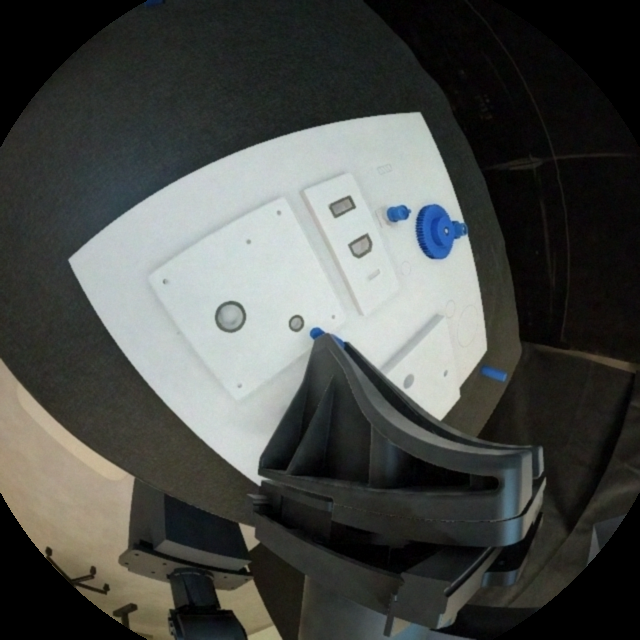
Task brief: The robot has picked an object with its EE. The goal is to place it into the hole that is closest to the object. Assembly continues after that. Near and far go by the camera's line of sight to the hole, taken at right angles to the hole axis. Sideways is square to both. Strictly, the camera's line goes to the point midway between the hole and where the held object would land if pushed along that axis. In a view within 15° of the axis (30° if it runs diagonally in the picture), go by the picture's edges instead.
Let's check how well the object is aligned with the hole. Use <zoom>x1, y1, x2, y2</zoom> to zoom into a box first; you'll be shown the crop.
<zoom>250, 290, 350, 390</zoom>
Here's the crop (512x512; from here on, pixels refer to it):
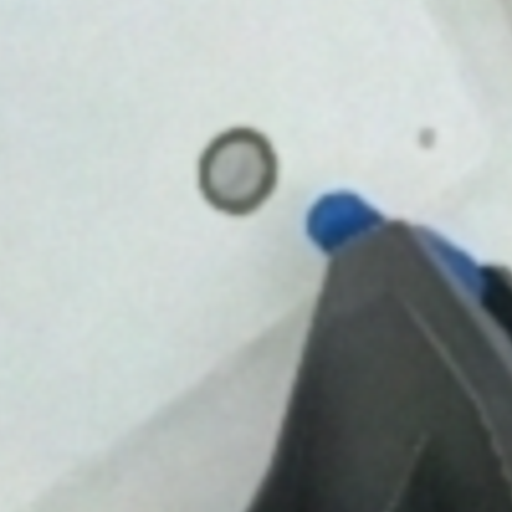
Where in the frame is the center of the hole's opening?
[238, 171]
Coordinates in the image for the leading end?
[335, 219]
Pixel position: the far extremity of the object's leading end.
[360, 232]
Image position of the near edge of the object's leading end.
[309, 206]
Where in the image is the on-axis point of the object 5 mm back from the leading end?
[350, 232]
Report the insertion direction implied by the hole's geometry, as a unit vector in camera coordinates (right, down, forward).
[-0.46, -0.18, 0.87]
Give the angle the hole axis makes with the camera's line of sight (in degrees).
25
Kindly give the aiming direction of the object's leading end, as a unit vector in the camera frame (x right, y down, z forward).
[-0.40, -0.28, 0.88]
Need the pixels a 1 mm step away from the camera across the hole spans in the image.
6.2
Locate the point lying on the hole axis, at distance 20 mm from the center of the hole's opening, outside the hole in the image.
[295, 200]
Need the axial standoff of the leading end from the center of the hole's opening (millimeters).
26.5
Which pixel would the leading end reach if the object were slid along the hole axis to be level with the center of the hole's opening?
[255, 178]
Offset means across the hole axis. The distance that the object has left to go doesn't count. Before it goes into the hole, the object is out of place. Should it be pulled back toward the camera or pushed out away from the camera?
Pulled back
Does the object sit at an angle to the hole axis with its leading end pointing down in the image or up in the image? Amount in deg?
Can't tell exactly from this view: somewhere between 29° up and 1° down. I'd look again from closer, or from another side.
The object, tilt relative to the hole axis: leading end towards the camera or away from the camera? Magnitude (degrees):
Unclear from this view: probably between 23° towards and 10° away. A closer look or another angle would help.
